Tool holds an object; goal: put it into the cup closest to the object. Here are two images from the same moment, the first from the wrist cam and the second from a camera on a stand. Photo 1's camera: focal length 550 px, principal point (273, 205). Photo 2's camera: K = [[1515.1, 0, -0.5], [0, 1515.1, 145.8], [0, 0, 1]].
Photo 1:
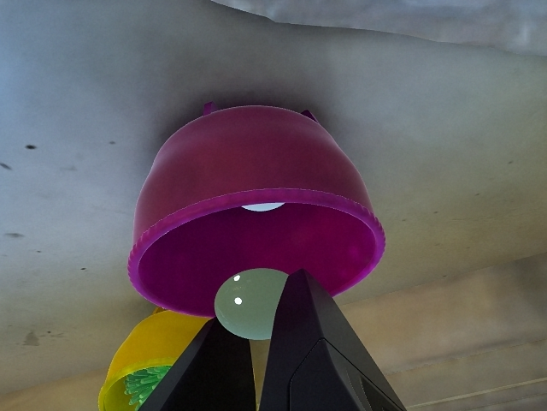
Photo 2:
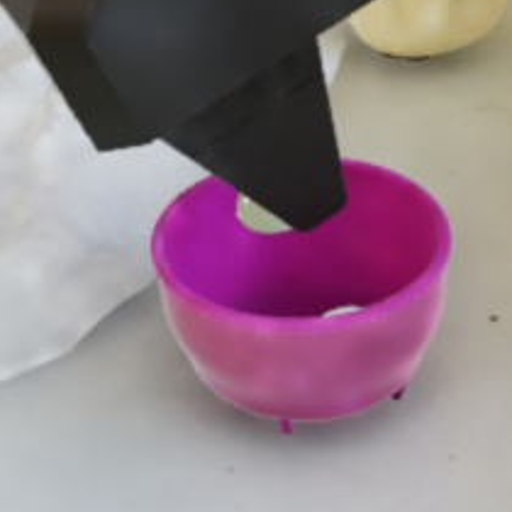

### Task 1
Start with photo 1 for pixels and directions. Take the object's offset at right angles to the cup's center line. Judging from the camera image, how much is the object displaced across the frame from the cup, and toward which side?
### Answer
0.6 mm toward the left
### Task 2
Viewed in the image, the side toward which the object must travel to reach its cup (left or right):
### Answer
Right
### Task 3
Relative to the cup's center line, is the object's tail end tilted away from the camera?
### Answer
No
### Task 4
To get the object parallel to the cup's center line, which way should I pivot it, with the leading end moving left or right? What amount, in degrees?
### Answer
3° left
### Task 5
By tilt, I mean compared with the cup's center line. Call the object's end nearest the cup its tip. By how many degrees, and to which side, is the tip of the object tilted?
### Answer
3° to the right
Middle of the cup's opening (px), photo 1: (259, 269)
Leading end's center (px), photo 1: (260, 294)
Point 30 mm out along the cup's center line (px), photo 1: (277, 403)
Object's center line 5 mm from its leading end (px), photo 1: (261, 312)
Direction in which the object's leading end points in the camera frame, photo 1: [-0.06, -0.62, 0.79]
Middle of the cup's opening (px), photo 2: (297, 232)
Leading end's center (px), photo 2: (291, 206)
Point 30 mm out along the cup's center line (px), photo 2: (289, 102)
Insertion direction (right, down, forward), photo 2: [0.15, 0.85, 0.51]
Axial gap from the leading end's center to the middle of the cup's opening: 6.5 mm
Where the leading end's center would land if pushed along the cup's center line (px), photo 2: (293, 233)
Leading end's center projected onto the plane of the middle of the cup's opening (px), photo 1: (256, 268)
